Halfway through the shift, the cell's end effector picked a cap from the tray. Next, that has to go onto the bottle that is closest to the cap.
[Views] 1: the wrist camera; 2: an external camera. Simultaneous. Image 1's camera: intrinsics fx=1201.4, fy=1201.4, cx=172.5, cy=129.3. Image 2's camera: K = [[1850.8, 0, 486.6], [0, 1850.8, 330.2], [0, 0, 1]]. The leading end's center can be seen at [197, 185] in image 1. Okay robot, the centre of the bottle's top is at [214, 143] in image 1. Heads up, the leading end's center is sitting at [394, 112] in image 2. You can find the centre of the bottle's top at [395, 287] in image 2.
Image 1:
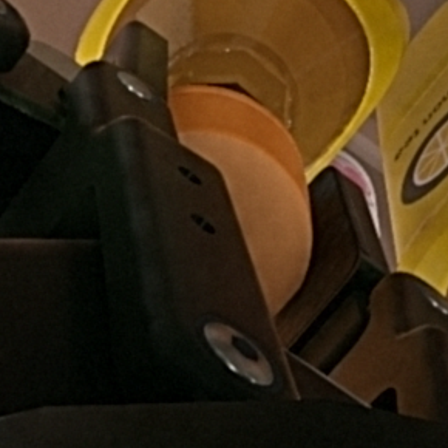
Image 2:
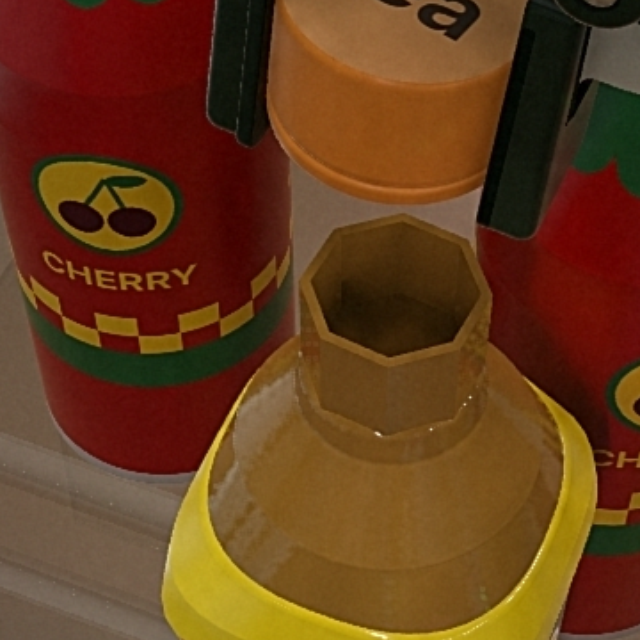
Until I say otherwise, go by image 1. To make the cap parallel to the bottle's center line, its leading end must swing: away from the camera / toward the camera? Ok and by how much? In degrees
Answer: 1 degree toward
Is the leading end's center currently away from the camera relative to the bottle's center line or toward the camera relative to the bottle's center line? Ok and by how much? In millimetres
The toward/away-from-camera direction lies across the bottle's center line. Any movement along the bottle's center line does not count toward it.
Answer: 3.6 mm toward
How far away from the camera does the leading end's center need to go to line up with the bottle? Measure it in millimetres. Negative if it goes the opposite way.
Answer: 3.6
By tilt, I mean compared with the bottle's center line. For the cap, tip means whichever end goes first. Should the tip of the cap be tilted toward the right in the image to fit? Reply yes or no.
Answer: yes
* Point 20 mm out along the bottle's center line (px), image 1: [204, 184]
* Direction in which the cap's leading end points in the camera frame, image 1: [0.04, -0.31, 0.95]
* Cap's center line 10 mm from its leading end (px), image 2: [403, 53]
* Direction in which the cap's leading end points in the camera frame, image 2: [-0.14, 0.59, 0.79]
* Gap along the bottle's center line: 30.5 mm
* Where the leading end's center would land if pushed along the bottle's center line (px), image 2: [389, 265]
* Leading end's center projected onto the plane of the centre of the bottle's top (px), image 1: [215, 122]
